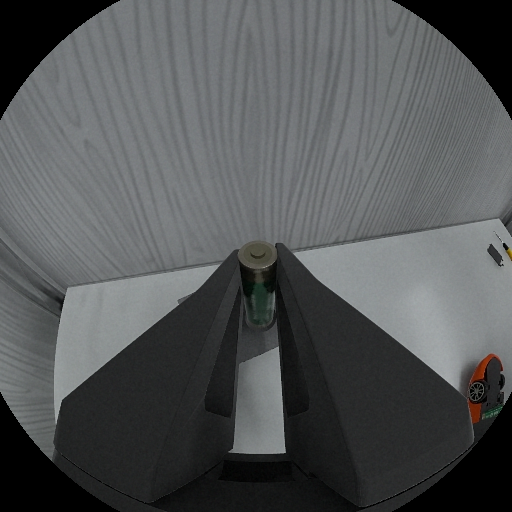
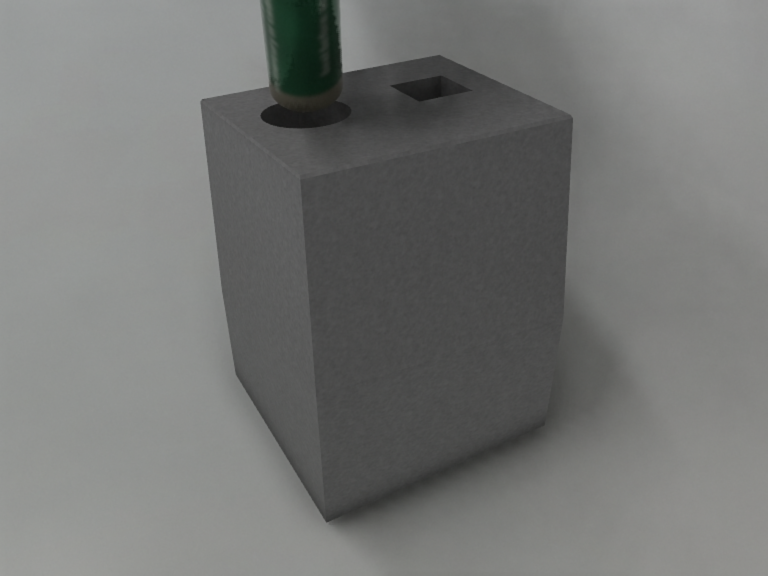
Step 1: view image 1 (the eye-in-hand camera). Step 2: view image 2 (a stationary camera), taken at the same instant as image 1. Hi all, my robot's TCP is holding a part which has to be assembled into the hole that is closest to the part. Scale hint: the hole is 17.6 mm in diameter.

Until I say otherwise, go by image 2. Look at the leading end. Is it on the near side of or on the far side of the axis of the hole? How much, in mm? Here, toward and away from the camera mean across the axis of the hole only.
Near side, 0.1 mm
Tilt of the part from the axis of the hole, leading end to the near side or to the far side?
Far side
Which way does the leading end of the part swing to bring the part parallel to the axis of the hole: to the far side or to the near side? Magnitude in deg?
Near side, 28.3°
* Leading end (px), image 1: (260, 316)
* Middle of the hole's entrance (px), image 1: (260, 316)
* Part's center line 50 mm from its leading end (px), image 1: (257, 251)
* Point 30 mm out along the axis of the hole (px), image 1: (261, 319)
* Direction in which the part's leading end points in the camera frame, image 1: [0.03, 0.69, 0.72]
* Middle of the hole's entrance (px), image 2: (306, 113)
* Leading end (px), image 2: (306, 88)
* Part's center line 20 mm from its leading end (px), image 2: (300, 7)
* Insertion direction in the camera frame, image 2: [0.03, 0.88, 0.47]
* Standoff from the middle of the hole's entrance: 5.0 mm
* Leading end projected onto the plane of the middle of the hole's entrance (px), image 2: (308, 113)
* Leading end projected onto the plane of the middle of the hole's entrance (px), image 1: (259, 316)
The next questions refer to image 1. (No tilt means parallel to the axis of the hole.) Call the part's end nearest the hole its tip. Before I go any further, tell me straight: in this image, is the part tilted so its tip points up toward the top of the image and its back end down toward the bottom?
No
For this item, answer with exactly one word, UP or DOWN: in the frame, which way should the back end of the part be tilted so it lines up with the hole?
DOWN
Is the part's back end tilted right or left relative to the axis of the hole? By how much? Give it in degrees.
Left, 0.9°
